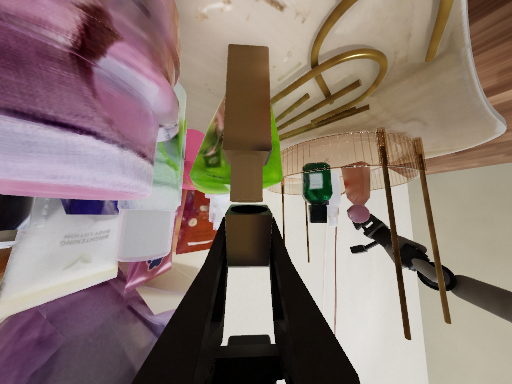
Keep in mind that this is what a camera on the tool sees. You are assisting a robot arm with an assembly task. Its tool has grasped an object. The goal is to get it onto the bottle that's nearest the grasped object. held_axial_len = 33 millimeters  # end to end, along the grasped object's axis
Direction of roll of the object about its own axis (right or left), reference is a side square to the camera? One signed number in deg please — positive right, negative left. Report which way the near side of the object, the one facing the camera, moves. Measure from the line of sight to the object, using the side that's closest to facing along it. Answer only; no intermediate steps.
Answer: 0

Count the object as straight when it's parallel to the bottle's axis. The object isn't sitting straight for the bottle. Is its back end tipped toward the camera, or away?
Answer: Away

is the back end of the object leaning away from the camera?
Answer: yes

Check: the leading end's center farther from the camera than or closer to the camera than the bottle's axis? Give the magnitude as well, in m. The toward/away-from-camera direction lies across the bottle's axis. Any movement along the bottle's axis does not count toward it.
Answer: Can't tell exactly from this view: somewhere between 0.020 m closer and 0.009 m farther. I'd look again from closer, or from another side.

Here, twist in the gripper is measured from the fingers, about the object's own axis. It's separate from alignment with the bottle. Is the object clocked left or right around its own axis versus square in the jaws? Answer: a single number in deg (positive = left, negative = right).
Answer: 0

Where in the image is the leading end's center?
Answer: (249, 208)

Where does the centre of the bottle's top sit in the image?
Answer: (246, 201)

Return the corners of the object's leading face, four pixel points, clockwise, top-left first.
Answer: (230, 204), (266, 204), (273, 215), (224, 214)

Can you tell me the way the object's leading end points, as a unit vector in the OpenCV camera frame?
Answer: [0.02, -0.99, -0.11]

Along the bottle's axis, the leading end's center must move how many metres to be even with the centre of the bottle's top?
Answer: 0.005 m

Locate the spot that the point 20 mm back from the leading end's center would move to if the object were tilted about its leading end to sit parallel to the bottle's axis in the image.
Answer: (248, 240)

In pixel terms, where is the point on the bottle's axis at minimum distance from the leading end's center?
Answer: (246, 209)

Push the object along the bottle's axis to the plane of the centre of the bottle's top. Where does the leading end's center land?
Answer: (249, 200)
